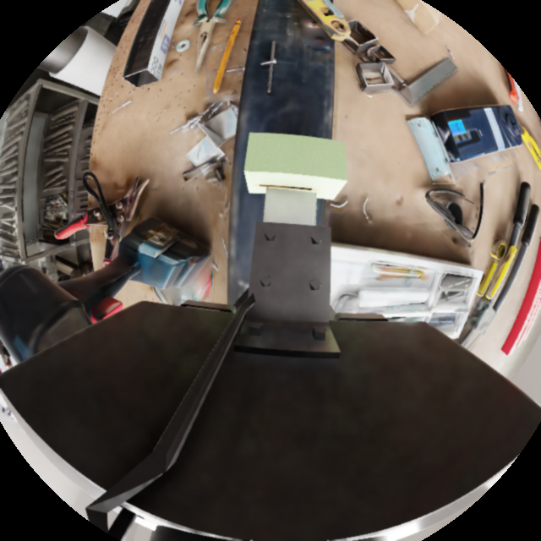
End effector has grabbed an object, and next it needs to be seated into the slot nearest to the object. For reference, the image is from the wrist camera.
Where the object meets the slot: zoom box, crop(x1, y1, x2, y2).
crop(240, 140, 360, 260)
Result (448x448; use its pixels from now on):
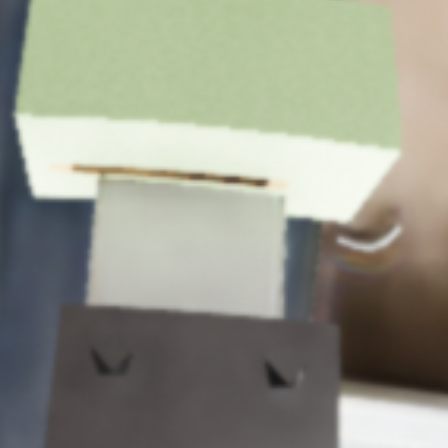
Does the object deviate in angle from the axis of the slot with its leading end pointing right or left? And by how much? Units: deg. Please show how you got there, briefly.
Leading end at (191, 183)
20 mm back along its center line: (187, 271)
If it were straight, that would be at (188, 270)
The difference has a component of 0.3 px left
At about 4.84 px/mm, that's 0.3 / 4.84 = 0.1 mm
Its rear end leans asin(0.1 / 20) = 0° that way
Answer: 0°
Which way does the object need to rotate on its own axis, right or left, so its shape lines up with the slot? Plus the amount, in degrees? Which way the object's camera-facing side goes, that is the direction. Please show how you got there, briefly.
Across its leading end, its midline runs from (97, 178) to (285, 191)
Matched to the slot, that would run from (97, 176) to (284, 192)
So it's rolled about 3° left
Answer: 3° right
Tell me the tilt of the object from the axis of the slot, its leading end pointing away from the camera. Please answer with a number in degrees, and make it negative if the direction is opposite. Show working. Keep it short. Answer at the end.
Leading end at (191, 183)
20 mm back along its center line: (187, 271)
If it were straight, that would be at (188, 270)
The difference has a component of 1.3 px farther from the camera
At about 1.57 px/mm, that's 1.3 / 1.57 = 0.8 mm
Its rear end leans asin(0.8 / 20) = 2° that way, so its leading end points closer to the camera
Answer: -2
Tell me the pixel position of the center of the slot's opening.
(170, 174)
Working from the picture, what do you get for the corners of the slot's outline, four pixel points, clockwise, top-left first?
(70, 164), (269, 180), (266, 186), (71, 171)
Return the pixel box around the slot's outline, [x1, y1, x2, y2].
[70, 164, 269, 186]
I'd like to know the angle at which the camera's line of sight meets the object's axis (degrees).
67
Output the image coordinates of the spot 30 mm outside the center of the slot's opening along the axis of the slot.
(163, 307)
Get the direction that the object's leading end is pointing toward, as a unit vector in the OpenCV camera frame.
[0.07, -1.00, 0.02]
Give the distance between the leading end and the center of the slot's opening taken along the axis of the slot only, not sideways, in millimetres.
1.1
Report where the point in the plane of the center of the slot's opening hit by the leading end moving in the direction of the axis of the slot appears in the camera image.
(191, 179)
